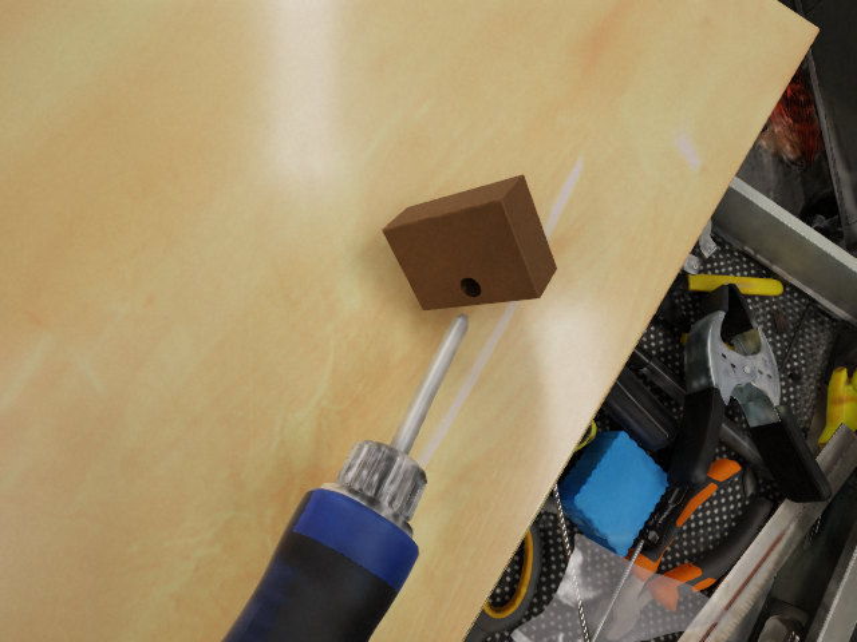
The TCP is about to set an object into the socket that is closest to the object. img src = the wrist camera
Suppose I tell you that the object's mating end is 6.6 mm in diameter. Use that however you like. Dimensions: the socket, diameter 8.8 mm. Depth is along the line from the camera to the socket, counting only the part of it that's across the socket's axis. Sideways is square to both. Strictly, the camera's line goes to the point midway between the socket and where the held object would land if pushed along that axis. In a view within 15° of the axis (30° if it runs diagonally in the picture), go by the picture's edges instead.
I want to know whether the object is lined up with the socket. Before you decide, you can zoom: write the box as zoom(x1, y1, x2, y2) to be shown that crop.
zoom(400, 230, 560, 390)
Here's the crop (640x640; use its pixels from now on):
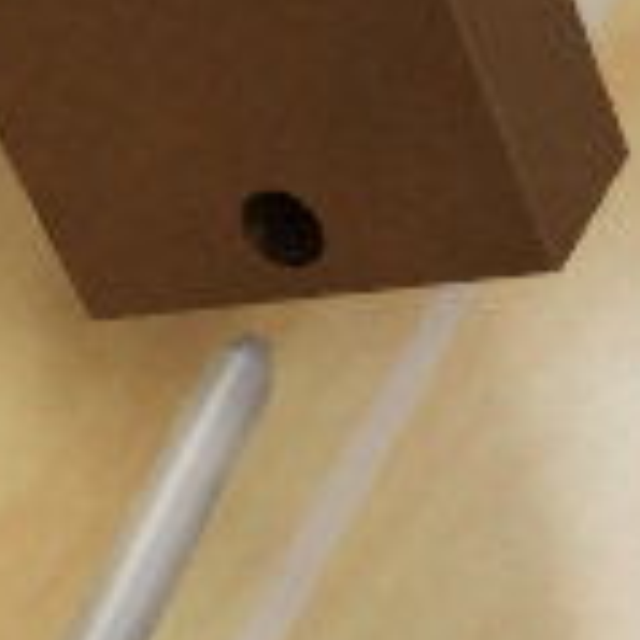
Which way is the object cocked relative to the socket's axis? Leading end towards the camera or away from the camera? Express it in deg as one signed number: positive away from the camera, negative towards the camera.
-7
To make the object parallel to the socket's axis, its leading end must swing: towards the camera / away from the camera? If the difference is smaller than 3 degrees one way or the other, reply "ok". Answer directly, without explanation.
Away
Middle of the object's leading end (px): (257, 345)
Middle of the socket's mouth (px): (282, 229)
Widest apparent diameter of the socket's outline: 93 px
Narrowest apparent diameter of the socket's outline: 67 px
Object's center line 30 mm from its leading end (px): (115, 608)
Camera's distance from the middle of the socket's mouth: 18.7 cm
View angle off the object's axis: 54 degrees
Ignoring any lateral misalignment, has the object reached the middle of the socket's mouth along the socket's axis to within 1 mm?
No
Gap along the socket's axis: 14.6 mm
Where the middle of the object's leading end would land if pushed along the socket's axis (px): (322, 254)
